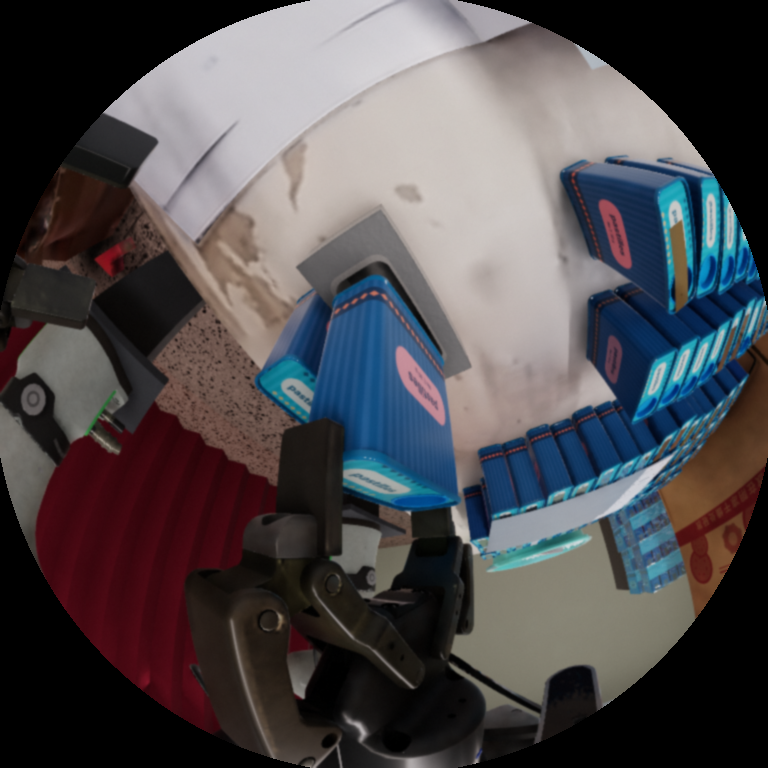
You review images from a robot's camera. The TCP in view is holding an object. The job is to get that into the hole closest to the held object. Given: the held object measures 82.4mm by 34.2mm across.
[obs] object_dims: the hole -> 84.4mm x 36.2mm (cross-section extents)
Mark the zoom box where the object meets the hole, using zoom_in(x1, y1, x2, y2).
zoom_in(190, 110, 620, 540)
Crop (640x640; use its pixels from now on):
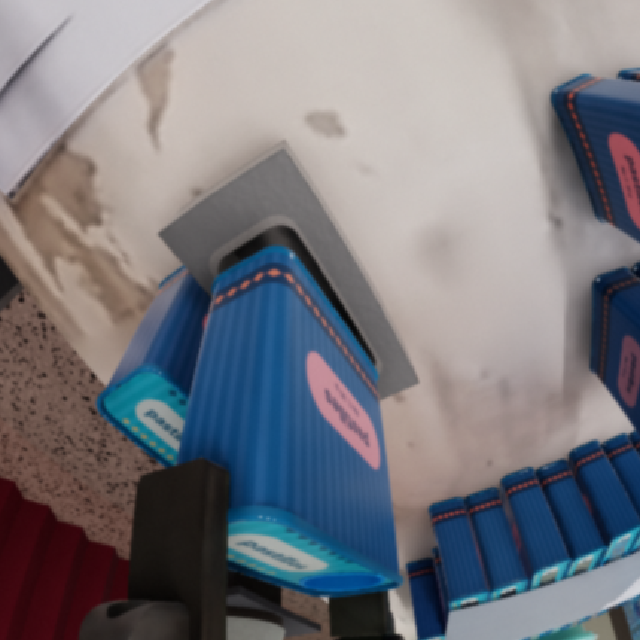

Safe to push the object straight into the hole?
No. Swing the object's back end 10° toward the viewer, pivoting on its leading end. Move the object 1.5 mm away from the viewer. Then guide it straight in.

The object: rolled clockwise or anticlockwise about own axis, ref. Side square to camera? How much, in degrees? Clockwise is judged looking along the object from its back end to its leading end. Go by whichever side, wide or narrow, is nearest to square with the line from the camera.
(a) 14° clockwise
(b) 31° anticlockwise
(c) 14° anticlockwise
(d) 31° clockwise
b

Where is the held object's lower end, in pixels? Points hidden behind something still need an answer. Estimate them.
(303,333)

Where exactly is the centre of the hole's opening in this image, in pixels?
(303,319)

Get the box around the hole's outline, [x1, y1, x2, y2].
[217, 226, 374, 393]

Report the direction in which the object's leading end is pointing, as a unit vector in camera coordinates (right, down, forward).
[0.02, -0.80, 0.60]

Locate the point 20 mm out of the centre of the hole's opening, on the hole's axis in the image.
(304,345)

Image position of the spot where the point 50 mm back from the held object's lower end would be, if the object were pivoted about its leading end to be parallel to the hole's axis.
(308,422)

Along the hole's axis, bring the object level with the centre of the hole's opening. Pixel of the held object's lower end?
(302,316)
